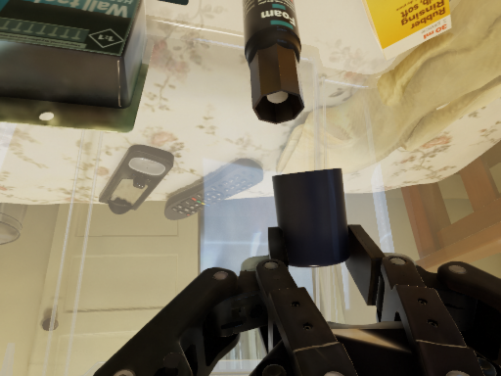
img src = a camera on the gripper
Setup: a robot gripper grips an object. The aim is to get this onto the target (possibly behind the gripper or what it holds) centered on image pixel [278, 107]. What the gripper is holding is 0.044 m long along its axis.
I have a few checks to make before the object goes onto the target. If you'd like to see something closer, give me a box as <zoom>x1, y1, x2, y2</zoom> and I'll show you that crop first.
<zoom>180, 40, 430, 290</zoom>
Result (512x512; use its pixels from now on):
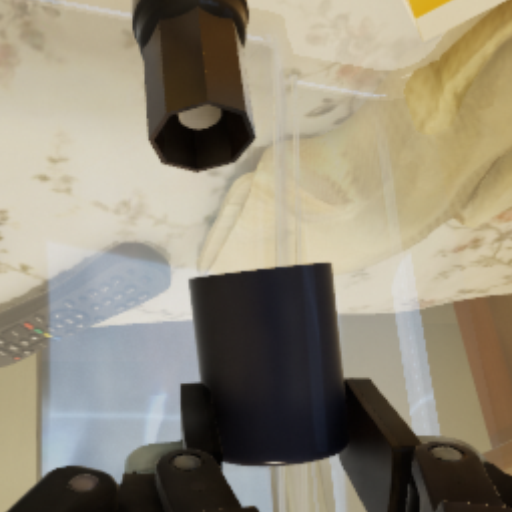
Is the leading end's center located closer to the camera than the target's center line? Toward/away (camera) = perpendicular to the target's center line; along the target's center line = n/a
no
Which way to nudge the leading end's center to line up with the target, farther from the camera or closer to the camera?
closer
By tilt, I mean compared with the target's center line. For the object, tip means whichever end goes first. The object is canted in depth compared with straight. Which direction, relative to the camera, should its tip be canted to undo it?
Away from the camera
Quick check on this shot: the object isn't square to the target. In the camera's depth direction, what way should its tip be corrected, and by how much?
Away from the camera, 27°
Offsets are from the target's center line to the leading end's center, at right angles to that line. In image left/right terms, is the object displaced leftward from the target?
No
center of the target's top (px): (202, 138)
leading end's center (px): (258, 270)
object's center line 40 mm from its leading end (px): (276, 434)
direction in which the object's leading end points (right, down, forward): [-0.11, -0.99, -0.01]
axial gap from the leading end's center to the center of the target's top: 40.5 mm
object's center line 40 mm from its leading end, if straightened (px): (280, 431)
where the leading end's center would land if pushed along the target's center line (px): (240, 139)
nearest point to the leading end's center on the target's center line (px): (216, 270)
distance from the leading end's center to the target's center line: 10.4 mm
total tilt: 27°
